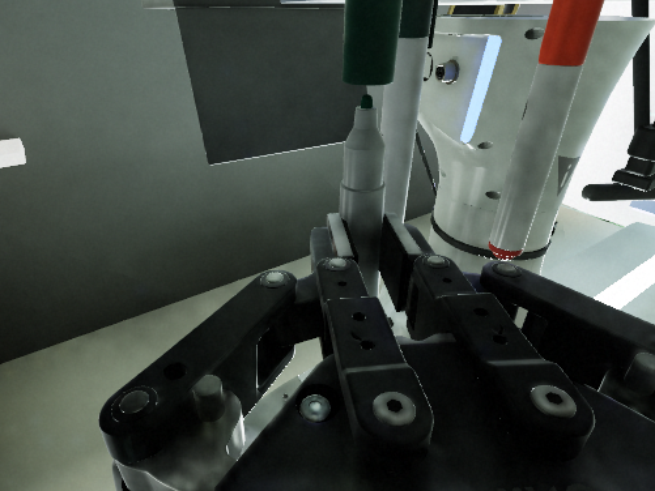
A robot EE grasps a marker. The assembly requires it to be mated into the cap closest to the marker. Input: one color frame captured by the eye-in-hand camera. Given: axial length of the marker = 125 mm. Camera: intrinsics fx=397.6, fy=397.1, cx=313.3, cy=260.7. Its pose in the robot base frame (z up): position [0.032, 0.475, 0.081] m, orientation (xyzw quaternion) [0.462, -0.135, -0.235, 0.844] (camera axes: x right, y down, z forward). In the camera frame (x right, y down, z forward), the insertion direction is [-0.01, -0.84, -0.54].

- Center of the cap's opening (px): [367, 81]
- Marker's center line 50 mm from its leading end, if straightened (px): [359, 231]
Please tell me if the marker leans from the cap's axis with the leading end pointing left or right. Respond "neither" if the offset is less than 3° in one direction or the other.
neither
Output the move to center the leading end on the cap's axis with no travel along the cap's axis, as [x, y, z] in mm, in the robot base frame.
[0.9, 2.1, 0.0]
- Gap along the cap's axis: 4.2 mm
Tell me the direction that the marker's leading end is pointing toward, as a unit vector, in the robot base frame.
[-0.01, 0.01, -1.00]
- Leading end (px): [367, 94]
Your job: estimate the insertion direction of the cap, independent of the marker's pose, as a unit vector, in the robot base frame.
[0.00, 0.00, -1.00]
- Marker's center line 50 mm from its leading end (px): [361, 231]
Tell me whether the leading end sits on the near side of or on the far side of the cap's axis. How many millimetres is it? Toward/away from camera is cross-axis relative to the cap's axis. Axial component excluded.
Hard to tell from this view: somewhere between 2.0 mm to the near side and 10.0 mm to the far side. A closer look or another angle would help.
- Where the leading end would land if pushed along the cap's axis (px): [367, 80]
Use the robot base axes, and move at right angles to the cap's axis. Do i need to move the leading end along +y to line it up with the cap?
Yes
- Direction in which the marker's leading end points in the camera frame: [-0.02, -0.84, -0.53]
